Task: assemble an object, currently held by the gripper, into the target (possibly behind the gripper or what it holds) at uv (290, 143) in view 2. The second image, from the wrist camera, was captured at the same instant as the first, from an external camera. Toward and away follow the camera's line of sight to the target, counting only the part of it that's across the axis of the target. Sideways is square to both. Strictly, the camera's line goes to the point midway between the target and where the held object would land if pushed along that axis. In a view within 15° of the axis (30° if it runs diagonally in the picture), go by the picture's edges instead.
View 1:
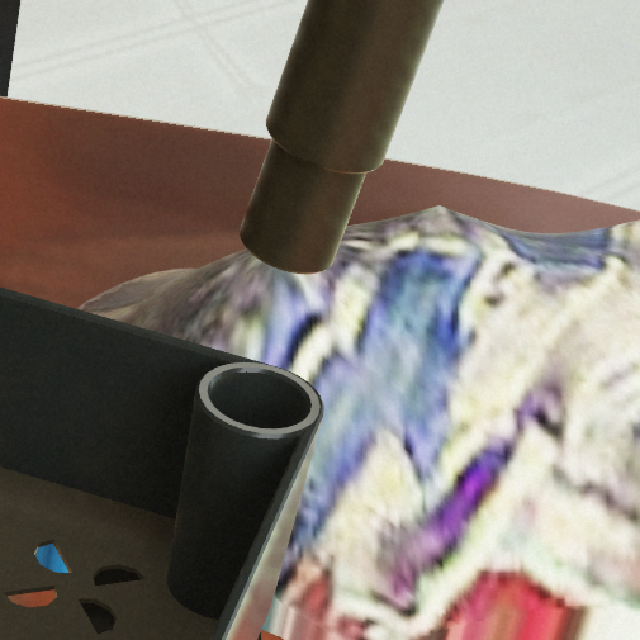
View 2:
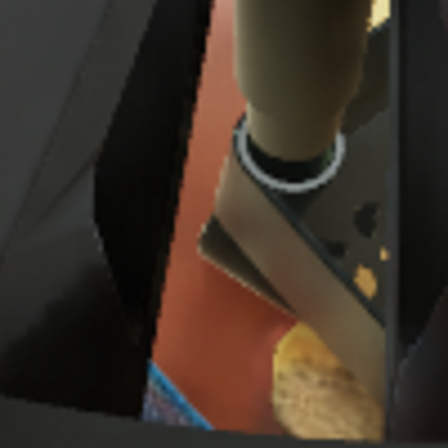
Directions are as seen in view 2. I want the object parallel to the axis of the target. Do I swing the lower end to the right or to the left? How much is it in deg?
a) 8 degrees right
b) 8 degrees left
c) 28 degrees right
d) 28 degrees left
b
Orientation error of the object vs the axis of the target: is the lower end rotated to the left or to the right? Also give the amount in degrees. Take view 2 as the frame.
8 degrees right
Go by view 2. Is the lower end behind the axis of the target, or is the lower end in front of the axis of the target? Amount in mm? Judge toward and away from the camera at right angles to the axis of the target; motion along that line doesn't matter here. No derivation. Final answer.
5.5 mm in front
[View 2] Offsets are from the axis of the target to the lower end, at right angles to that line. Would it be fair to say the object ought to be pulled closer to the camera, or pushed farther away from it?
pushed
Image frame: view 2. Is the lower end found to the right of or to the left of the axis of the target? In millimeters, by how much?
1.2 mm left
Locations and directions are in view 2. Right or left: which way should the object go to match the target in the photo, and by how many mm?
Right, 1.2 mm
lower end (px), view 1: x=285, y=249
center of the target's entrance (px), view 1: x=259, y=397
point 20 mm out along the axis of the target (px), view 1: x=284, y=278
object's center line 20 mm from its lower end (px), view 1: x=330, y=123
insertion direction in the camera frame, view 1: [-0.16, 0.81, 0.56]
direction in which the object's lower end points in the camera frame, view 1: [-0.29, 0.81, 0.50]
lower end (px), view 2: x=293, y=121
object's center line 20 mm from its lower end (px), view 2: x=298, y=61
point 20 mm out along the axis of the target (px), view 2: x=314, y=97
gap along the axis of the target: 21.1 mm
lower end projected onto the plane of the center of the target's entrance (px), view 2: x=270, y=167
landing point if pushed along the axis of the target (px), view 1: x=258, y=375
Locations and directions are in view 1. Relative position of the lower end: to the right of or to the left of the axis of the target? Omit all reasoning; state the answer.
left
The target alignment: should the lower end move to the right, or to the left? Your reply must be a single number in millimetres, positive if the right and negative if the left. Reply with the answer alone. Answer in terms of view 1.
0.7
